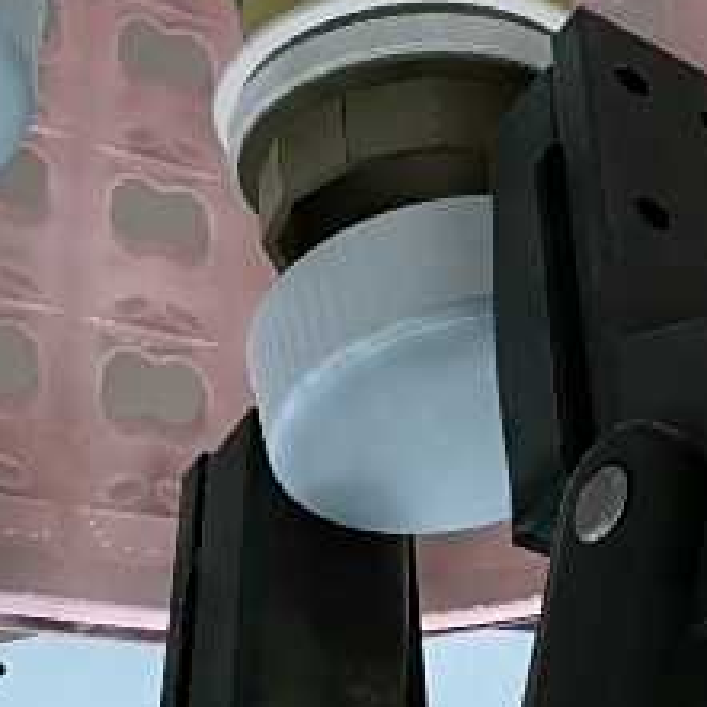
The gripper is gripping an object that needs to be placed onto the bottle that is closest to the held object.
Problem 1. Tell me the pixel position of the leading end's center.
(443, 325)

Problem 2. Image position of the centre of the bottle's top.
(430, 239)

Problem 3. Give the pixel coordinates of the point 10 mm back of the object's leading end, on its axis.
(463, 407)

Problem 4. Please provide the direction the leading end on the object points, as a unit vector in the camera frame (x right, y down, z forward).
[-0.25, -0.76, 0.60]

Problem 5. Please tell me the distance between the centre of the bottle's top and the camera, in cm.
18.0 cm

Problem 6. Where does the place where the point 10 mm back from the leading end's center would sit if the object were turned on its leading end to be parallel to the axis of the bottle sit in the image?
(453, 417)

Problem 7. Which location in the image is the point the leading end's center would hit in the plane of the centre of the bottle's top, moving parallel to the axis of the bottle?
(436, 249)

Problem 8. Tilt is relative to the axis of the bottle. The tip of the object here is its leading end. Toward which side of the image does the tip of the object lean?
Left

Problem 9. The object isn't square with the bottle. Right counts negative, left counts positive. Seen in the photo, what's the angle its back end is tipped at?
-6°

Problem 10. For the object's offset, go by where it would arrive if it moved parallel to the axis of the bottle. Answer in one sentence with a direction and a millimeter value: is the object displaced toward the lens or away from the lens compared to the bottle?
It is displaced 2.1 mm away from the lens.

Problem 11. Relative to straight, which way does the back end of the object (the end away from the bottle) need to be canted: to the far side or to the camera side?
Far side
